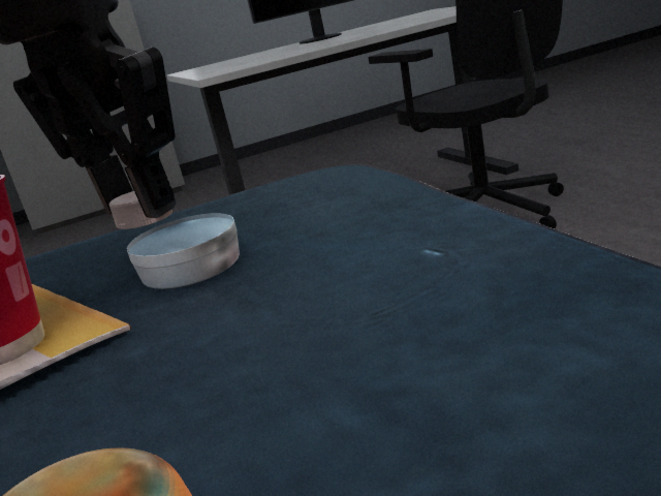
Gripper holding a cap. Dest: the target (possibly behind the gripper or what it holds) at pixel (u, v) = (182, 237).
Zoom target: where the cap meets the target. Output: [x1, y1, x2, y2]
[40, 110, 320, 390]
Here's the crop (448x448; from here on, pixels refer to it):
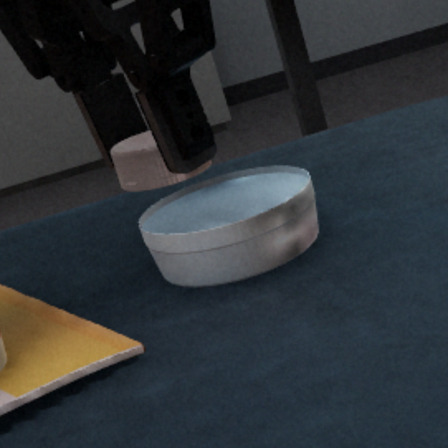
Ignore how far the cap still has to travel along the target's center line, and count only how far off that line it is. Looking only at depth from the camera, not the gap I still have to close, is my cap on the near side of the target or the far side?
It's on the near side.
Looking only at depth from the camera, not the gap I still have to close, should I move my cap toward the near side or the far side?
Toward the far side.
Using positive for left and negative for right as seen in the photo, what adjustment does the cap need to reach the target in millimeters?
-20.6 mm
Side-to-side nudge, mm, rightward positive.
20.6 mm
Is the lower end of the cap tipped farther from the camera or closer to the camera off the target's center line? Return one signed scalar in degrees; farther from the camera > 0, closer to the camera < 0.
-1
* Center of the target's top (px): (227, 204)
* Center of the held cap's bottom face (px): (167, 174)
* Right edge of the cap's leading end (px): (211, 162)
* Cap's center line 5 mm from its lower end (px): (163, 163)
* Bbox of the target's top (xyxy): [142, 172, 311, 241]
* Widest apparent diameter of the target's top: 175 px
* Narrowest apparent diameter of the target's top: 50 px
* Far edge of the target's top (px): (218, 183)
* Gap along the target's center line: 23.8 mm
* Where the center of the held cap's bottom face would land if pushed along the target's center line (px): (183, 225)
